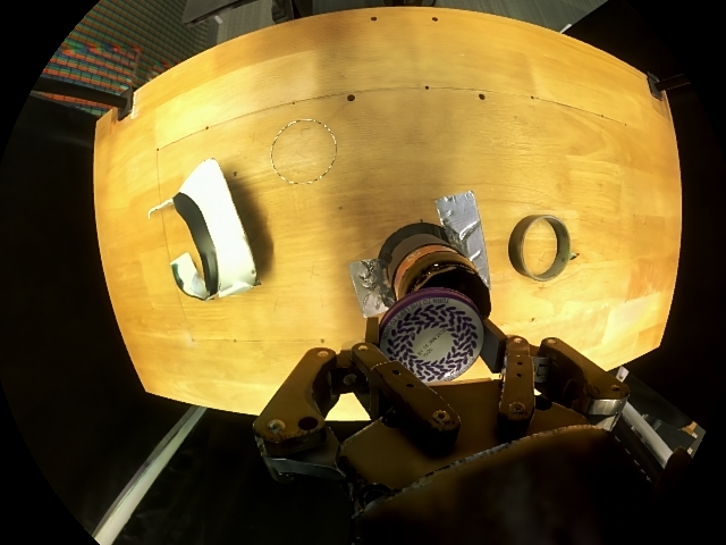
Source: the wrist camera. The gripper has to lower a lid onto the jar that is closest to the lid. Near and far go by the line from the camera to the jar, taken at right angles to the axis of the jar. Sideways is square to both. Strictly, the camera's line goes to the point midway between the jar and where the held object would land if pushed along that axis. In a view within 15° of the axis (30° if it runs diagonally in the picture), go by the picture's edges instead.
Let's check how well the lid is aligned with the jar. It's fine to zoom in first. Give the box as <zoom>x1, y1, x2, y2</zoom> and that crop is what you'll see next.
<zoom>290, 160, 560, 430</zoom>
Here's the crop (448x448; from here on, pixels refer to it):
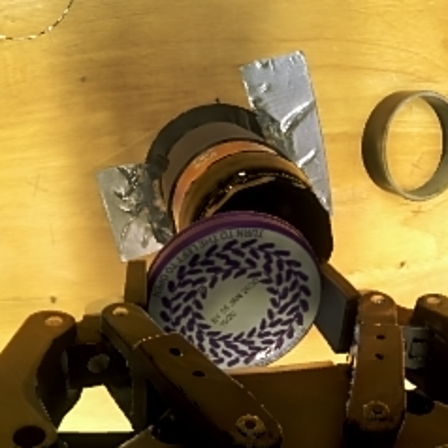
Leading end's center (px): [232, 294]
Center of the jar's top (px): [268, 251]
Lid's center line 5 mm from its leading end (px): [235, 302]
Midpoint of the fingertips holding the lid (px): [225, 275]
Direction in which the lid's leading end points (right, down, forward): [0.05, -0.31, 0.95]
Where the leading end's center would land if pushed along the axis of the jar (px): [223, 269]

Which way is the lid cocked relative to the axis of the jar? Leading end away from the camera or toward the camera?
Toward

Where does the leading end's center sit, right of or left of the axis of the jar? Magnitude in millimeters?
20 mm left

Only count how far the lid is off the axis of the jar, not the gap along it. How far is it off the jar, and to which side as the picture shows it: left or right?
20 mm to the left
